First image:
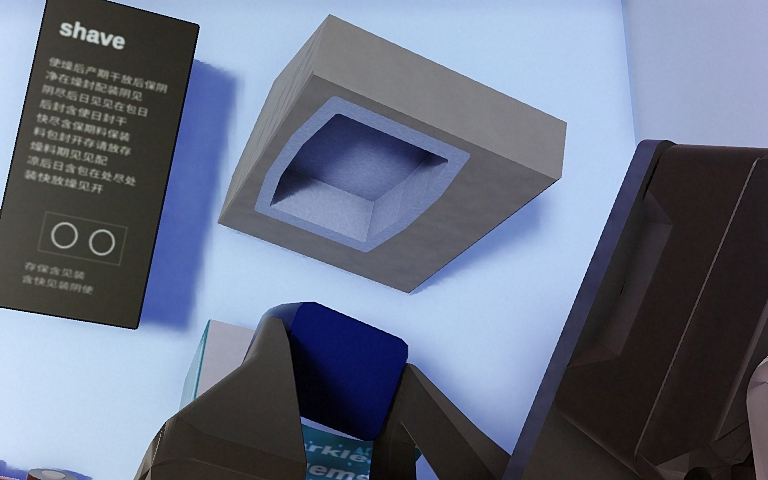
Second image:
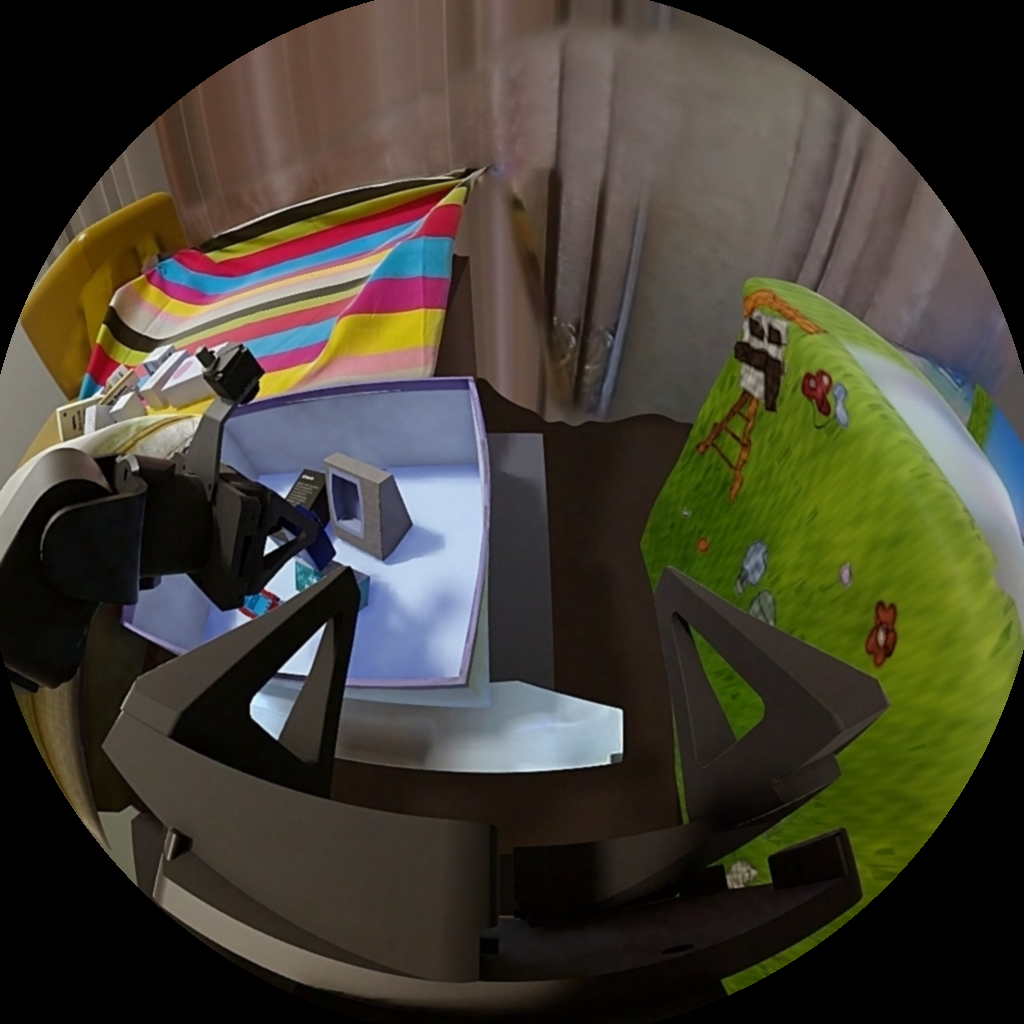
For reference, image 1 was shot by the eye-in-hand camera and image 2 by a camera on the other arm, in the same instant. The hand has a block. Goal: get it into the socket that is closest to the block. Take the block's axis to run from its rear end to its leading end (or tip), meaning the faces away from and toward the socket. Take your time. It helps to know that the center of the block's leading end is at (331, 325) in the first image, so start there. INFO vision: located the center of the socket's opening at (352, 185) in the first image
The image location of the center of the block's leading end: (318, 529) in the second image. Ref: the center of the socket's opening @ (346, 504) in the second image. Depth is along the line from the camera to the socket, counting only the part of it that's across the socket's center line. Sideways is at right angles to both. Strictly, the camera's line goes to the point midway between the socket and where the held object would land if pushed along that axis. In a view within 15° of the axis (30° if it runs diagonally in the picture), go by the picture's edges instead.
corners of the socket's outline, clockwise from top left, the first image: (327, 108), (457, 163), (371, 245), (261, 203)
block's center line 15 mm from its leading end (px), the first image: (308, 383)
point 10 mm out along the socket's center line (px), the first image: (344, 216)
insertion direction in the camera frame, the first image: [0.18, -0.86, 0.48]
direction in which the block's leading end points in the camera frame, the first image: [0.34, -0.90, 0.25]
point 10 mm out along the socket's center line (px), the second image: (338, 509)
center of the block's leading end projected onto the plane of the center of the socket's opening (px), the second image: (348, 506)
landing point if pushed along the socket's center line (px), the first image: (362, 191)

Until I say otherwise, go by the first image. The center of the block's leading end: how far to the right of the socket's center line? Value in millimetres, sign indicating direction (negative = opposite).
3.0

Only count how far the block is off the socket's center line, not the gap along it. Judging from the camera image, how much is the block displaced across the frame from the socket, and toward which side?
3.0 mm toward the right

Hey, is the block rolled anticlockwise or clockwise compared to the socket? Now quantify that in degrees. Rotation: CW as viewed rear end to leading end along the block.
1.7° anticlockwise

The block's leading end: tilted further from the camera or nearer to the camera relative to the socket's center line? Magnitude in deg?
14.3° nearer

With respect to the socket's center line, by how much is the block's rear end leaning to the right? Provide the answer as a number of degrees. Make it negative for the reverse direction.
-8.0

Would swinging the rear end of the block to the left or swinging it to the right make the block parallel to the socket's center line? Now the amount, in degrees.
8.0° right

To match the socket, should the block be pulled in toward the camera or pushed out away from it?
Pulled in

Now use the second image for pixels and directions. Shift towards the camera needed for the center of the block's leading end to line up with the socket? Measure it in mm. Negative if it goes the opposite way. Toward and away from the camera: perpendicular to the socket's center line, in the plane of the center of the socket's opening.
-1.7
